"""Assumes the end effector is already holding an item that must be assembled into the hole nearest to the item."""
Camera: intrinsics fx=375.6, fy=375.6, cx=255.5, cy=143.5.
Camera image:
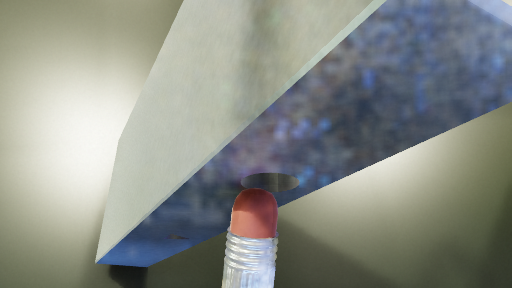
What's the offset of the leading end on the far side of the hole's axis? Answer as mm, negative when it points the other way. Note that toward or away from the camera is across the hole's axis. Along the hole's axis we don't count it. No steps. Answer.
1

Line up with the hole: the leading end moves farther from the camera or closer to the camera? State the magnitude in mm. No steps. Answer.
1 mm closer

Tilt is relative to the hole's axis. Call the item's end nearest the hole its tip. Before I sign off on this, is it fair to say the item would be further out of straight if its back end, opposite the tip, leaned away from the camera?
Yes

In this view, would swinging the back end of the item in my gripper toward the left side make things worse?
Yes

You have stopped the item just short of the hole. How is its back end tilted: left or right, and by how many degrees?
Left, 6°

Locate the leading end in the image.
(257, 188)

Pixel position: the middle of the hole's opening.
(270, 183)

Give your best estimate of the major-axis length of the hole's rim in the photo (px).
59

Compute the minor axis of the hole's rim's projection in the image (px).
20

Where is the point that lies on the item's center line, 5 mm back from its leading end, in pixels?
(253, 223)

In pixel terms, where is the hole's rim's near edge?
(270, 172)

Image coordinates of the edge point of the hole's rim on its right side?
(299, 183)

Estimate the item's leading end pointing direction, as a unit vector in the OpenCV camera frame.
[0.10, -0.99, -0.03]

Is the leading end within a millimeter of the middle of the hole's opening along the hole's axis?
Yes

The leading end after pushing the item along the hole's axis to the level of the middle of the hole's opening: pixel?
(257, 184)

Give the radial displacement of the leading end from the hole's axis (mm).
2
